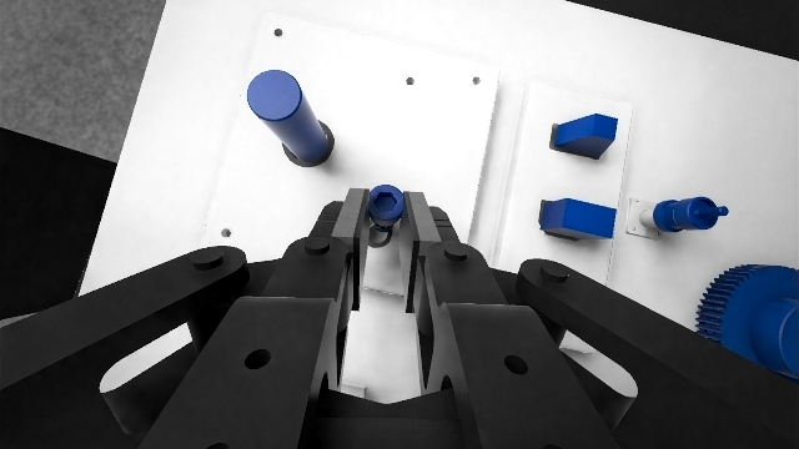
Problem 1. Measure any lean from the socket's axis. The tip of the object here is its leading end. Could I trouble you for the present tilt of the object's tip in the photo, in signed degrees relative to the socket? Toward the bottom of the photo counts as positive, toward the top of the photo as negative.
+10°
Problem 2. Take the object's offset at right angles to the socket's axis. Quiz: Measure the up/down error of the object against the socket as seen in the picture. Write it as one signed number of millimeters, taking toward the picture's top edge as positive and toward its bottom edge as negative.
+3.9 mm
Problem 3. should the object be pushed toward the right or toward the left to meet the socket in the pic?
toward the left
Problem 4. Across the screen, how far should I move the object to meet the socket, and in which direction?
2.8 mm to the left
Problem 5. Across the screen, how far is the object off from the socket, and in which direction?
2.8 mm to the right
